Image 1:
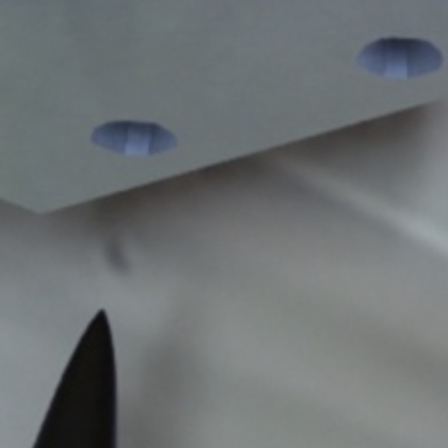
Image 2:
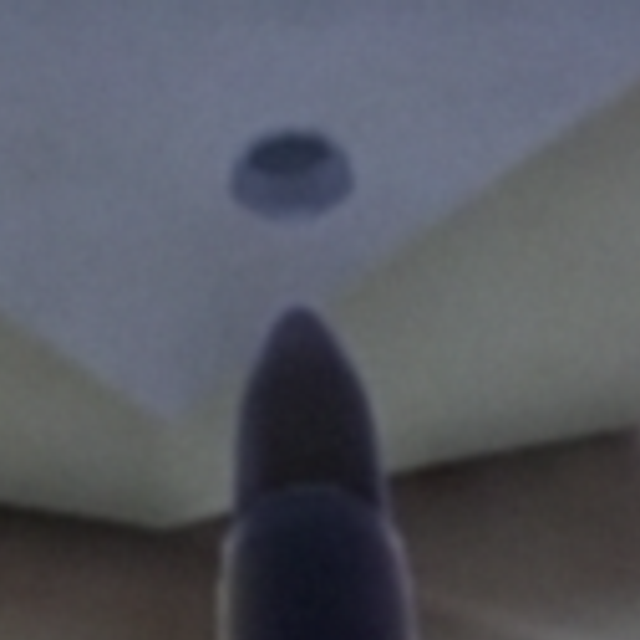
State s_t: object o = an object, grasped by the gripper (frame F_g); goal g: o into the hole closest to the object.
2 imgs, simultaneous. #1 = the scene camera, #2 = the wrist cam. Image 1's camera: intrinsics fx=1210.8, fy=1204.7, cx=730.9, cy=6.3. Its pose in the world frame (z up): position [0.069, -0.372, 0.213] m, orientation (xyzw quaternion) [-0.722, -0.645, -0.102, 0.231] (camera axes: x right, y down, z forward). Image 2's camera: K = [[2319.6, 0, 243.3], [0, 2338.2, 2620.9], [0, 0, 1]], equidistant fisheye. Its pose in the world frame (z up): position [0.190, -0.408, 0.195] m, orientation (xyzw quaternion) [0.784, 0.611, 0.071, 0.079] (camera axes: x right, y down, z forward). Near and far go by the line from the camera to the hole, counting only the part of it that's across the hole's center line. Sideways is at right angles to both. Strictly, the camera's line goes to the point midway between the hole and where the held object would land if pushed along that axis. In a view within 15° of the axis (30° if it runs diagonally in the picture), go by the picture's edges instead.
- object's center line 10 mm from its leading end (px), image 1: [82, 409]
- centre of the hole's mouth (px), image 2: [290, 175]
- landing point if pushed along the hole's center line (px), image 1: [126, 148]
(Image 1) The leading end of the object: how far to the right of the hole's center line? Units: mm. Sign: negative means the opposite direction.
-1
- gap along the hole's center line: 18 mm
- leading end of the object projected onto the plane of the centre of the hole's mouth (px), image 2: [281, 208]
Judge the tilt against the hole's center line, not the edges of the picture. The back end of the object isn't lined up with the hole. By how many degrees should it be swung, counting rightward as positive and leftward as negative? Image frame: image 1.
+2°
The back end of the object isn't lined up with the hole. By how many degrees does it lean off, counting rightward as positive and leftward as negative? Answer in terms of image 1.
-2°
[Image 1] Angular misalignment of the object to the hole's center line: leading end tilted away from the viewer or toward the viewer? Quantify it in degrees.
away, 1°
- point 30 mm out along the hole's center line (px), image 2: [321, 343]
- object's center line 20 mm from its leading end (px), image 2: [306, 432]
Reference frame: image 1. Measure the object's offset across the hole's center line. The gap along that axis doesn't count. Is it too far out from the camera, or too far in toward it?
Too far out from the camera, 3 mm.
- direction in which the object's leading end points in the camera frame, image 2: [-0.01, -0.99, 0.14]
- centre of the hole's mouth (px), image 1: [134, 138]
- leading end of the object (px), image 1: [102, 310]
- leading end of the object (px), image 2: [298, 305]
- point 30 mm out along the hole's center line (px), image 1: [91, 421]
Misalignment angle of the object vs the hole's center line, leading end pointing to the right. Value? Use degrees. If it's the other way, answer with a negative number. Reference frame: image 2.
2
